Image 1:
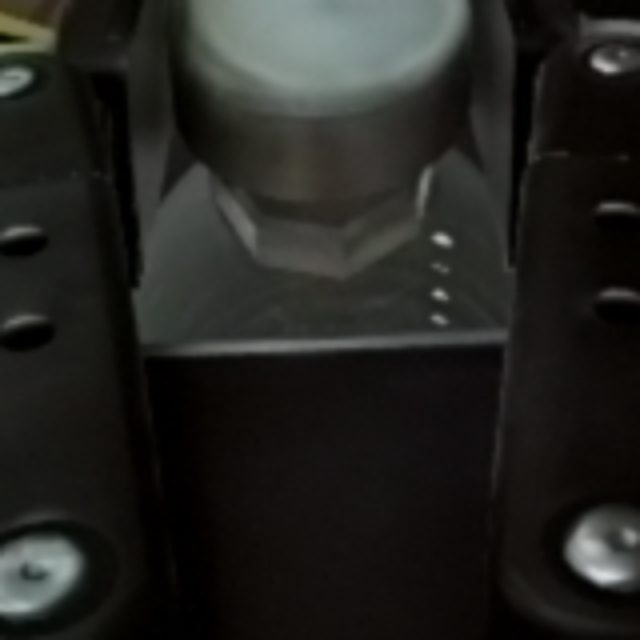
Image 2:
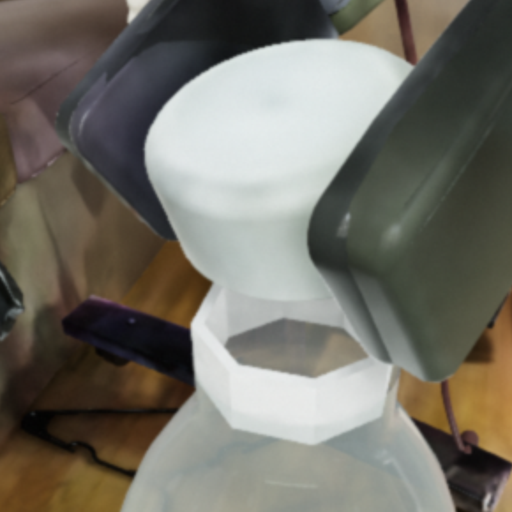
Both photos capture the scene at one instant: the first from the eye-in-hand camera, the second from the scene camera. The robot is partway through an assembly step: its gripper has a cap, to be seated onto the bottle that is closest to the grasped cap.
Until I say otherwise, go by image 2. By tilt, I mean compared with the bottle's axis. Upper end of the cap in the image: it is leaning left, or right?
left

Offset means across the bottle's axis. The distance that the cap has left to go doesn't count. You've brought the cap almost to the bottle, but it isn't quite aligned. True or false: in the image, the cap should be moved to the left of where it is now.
True

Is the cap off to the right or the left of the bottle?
It's off to the right.

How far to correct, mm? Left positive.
2 mm

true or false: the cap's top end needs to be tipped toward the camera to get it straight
false

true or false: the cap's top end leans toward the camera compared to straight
true

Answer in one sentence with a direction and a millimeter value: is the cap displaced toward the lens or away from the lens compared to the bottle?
It is displaced 3 mm away from the lens.
